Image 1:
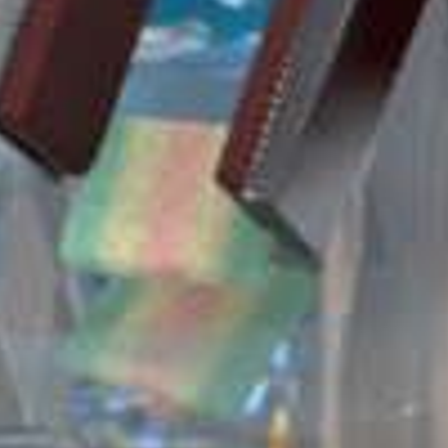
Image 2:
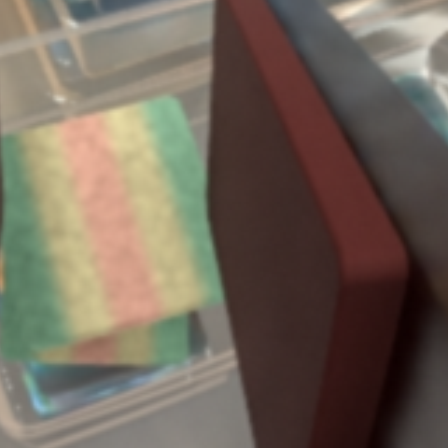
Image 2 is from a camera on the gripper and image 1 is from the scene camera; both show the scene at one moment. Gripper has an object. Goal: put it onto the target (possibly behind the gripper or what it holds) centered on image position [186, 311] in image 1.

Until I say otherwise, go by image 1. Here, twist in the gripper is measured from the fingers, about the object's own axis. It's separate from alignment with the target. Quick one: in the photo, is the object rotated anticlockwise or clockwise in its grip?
It's rotated anticlockwise in its grip.
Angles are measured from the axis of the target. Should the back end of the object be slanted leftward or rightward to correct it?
It should be slanted leftward.
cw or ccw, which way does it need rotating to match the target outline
cw
